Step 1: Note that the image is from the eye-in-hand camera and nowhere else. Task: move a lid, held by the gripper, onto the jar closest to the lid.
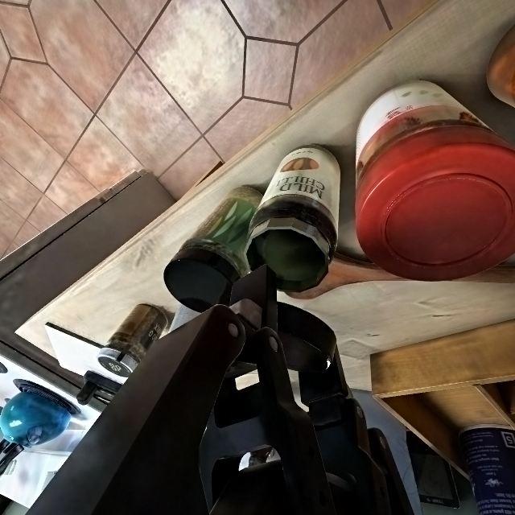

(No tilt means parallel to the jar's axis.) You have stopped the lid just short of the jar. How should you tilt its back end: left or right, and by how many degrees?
Right, 5°
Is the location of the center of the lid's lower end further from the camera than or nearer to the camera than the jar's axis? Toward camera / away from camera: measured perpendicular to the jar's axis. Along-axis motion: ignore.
Further
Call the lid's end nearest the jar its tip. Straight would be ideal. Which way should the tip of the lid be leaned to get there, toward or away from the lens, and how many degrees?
Away from the lens, 12°
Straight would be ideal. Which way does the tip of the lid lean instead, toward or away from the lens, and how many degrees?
Toward the lens, 12°
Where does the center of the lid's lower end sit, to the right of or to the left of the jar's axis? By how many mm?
7.9 mm right
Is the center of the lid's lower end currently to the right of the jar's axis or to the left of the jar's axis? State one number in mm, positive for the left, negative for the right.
-7.9
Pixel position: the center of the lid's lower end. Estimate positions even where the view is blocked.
(285, 327)
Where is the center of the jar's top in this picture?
(284, 262)
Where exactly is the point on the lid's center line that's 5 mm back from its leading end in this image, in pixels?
(282, 336)
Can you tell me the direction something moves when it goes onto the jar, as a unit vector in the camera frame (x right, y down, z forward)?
[0.25, -0.62, 0.74]
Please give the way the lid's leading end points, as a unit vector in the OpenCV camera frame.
[0.34, -0.74, 0.57]
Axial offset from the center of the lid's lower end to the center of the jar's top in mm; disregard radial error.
21.8 mm
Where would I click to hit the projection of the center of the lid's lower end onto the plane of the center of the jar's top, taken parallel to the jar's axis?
(292, 295)
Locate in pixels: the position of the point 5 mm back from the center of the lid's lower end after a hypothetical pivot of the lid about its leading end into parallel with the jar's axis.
(283, 336)
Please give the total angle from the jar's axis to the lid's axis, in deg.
13
